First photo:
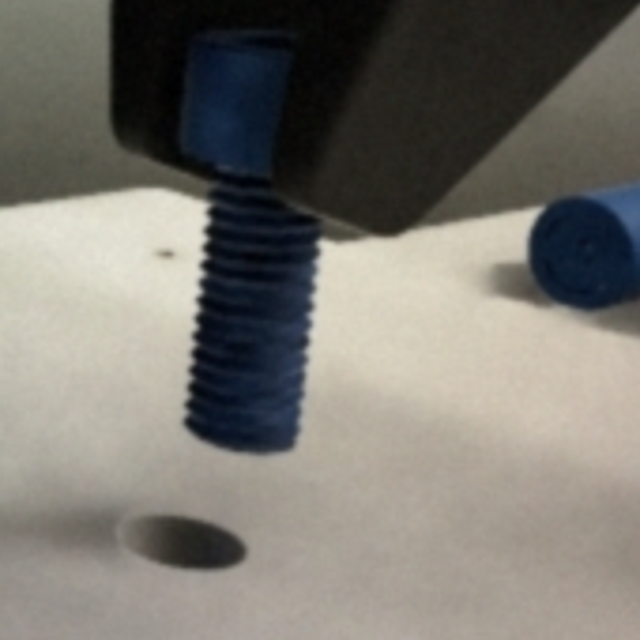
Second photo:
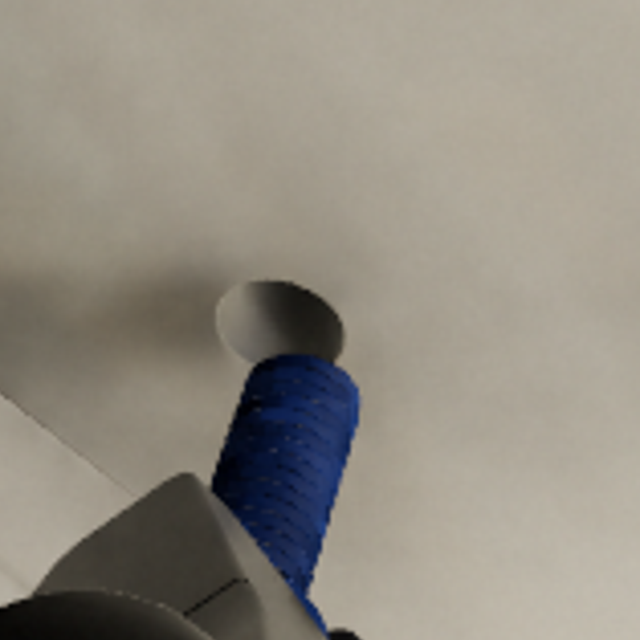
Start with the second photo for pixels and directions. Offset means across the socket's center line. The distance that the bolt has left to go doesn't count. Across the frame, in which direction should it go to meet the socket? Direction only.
left
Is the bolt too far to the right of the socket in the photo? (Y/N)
Y
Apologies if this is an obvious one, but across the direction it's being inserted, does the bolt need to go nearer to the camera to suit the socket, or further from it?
further
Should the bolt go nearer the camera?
No
